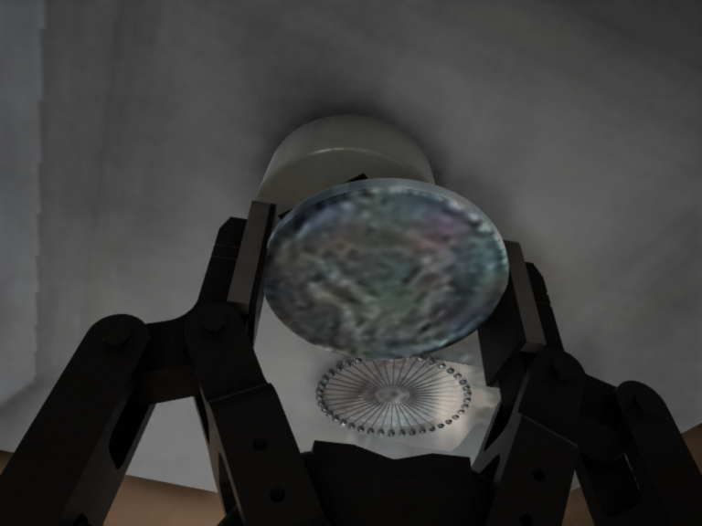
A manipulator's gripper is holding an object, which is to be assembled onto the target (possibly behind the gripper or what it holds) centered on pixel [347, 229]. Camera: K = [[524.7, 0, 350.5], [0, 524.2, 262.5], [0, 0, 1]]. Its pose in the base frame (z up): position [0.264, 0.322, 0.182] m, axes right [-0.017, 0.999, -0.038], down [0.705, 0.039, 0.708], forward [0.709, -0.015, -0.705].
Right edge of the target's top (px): [443, 232]
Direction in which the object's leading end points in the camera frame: [0.02, -0.70, 0.72]
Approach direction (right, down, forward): [0.04, -0.71, 0.70]
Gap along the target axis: 27.2 mm
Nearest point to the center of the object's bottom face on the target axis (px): [343, 294]
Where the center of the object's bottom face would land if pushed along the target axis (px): [382, 211]
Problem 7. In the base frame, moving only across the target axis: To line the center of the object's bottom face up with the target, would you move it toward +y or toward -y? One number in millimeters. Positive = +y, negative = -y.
-10.8
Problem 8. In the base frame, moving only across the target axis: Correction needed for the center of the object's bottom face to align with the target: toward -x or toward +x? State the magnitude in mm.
+x, 8.1 mm
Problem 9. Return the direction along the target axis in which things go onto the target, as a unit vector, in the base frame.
[0.00, 0.00, -1.00]
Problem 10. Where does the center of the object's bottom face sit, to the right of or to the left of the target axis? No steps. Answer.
Right
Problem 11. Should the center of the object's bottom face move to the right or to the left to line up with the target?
Left
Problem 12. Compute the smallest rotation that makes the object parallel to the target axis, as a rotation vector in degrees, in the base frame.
[1, 1, 0]
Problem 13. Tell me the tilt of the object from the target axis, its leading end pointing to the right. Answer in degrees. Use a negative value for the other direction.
-1
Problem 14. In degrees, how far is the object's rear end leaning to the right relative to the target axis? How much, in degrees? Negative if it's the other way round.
1
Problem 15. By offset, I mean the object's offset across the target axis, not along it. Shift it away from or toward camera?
Away
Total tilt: 1°
